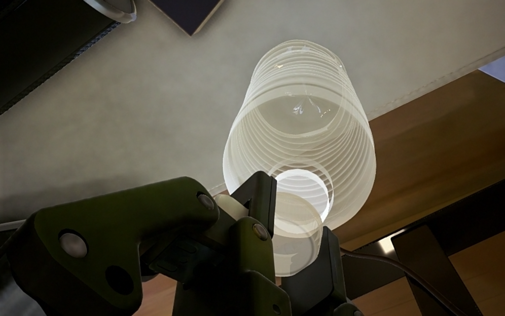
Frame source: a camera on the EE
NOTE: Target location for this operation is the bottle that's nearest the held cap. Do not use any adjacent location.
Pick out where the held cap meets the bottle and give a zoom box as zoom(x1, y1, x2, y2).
zoom(190, 100, 370, 280)
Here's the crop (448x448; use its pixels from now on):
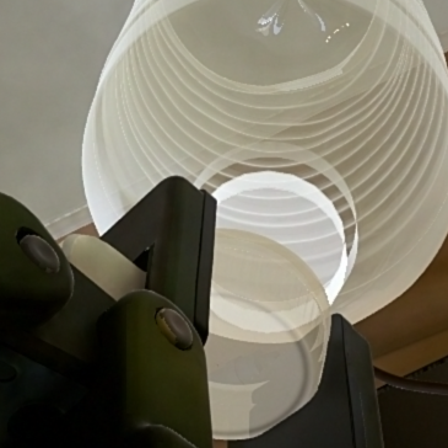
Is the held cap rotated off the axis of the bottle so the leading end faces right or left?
right
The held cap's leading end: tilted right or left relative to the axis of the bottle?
right
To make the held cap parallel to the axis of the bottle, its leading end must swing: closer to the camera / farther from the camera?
farther
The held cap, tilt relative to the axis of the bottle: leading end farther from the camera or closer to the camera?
closer
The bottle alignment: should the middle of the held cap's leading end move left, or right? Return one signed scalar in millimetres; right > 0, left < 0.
4.9
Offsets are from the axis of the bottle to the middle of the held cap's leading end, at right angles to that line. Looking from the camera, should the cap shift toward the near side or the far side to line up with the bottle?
Near side
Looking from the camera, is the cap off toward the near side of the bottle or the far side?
Far side
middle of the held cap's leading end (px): [228, 312]
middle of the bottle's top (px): [267, 261]
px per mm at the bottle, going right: 7.3
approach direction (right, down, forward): [0.08, -0.32, 0.94]
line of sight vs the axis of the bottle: 23.4 degrees
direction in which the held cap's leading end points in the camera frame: [0.17, -0.51, 0.85]
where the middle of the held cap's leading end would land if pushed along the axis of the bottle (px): [230, 297]
